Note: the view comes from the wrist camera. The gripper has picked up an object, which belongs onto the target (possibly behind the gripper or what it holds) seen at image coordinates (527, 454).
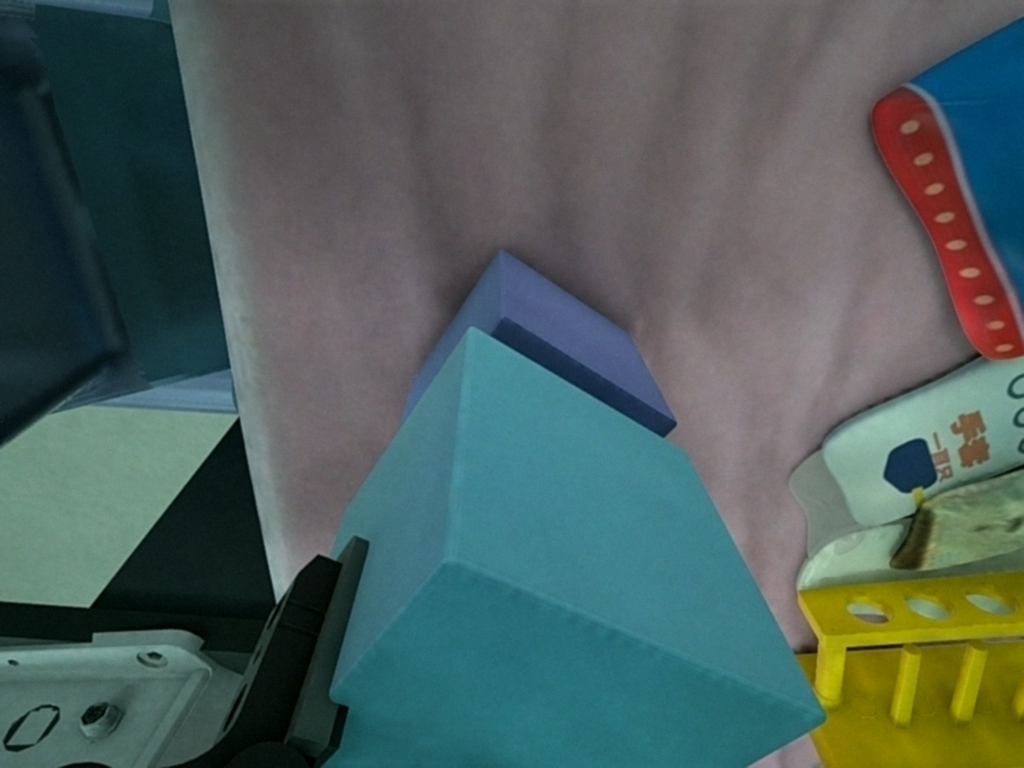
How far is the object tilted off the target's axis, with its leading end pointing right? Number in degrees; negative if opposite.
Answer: 0
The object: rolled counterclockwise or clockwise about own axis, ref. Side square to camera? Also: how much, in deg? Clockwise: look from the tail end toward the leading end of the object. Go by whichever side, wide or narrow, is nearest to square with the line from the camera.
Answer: 36 degrees clockwise
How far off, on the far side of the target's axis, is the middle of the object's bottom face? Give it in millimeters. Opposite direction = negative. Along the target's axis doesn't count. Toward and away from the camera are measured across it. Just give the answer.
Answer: -5.1
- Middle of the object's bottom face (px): (512, 480)
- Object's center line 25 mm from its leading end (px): (515, 549)
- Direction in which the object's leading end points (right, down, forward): [-0.03, -0.50, 0.86]
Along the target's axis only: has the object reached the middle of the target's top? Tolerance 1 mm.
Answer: No
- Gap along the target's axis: 17.9 mm
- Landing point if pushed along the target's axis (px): (510, 442)
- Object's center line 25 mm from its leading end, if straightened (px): (514, 549)
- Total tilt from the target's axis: 0 degrees
